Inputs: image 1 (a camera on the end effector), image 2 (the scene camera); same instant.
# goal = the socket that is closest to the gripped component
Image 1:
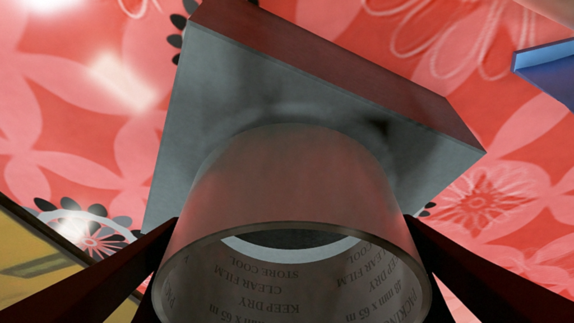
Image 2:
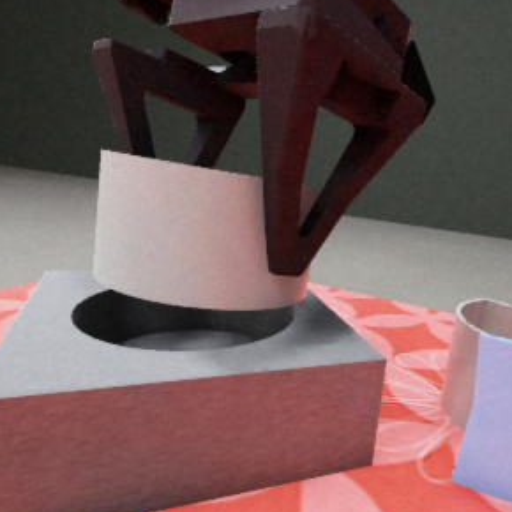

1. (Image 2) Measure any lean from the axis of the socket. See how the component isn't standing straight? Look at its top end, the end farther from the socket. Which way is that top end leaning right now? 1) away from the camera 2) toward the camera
1
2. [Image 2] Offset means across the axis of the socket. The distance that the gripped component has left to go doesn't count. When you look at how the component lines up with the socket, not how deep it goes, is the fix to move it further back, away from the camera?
No
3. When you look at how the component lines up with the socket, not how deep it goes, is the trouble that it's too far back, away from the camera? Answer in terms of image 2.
Yes
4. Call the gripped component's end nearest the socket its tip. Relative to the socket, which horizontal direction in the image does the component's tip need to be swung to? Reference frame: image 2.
Right
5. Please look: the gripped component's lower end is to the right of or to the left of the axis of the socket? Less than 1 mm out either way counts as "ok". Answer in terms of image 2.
right
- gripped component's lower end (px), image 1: (290, 208)
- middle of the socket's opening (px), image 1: (290, 199)
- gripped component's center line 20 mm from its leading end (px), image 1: (290, 247)
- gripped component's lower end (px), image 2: (207, 280)
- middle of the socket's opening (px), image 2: (191, 308)
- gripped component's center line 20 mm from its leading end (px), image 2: (212, 232)
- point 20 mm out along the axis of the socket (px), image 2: (192, 260)
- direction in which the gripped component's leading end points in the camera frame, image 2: [-0.17, 0.97, 0.19]
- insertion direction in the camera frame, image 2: [-0.11, 0.96, 0.26]
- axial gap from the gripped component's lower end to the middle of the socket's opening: 0.0109 m
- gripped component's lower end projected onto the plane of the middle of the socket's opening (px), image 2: (206, 305)
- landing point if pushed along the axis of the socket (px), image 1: (290, 189)
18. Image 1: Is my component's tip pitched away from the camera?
Yes.
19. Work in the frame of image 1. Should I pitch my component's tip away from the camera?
No.
